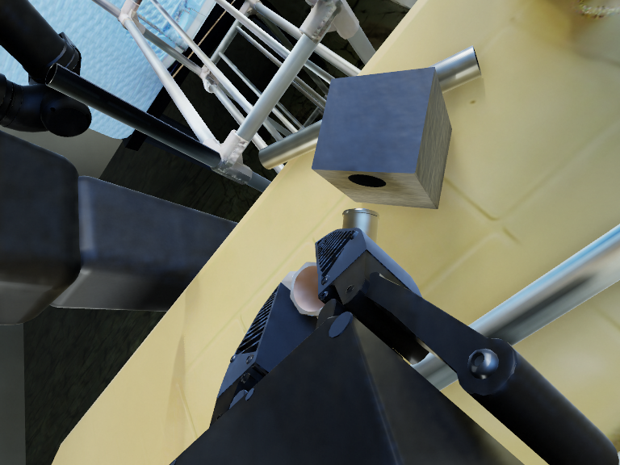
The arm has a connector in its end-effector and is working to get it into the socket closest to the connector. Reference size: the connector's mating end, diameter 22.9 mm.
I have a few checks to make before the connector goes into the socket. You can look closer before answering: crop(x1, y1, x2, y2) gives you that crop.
crop(300, 140, 400, 240)
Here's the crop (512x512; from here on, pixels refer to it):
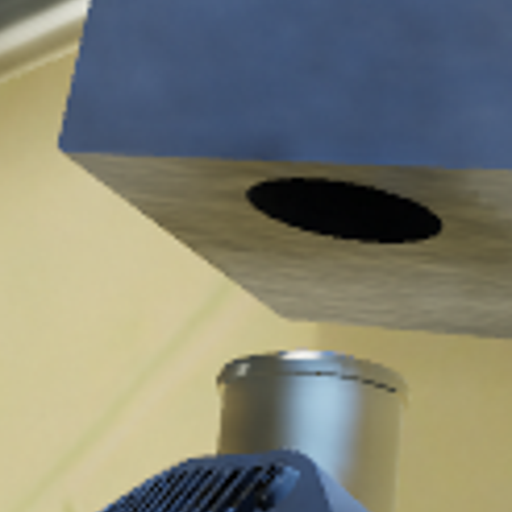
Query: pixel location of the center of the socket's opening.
(343, 212)
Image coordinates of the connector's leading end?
(315, 358)
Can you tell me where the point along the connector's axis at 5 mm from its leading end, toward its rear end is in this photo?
(312, 399)
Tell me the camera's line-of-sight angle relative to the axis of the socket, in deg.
73
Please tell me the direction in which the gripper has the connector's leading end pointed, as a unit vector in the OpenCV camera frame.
[0.11, -0.97, 0.21]
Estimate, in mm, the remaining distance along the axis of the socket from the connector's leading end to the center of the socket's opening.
19 mm
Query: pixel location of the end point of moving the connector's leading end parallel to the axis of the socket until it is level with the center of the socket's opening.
(346, 210)
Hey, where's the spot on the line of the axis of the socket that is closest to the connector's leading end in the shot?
(313, 359)
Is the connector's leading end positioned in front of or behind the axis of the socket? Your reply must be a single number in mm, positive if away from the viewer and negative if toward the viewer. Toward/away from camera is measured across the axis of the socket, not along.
-1
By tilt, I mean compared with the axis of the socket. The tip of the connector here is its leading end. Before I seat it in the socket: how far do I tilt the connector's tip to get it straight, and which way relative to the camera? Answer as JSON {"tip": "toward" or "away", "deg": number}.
{"tip": "toward", "deg": 5}
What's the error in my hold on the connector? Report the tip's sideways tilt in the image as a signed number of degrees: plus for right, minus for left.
-6°
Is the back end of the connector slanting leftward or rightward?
It slants rightward.
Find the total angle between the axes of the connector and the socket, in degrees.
8
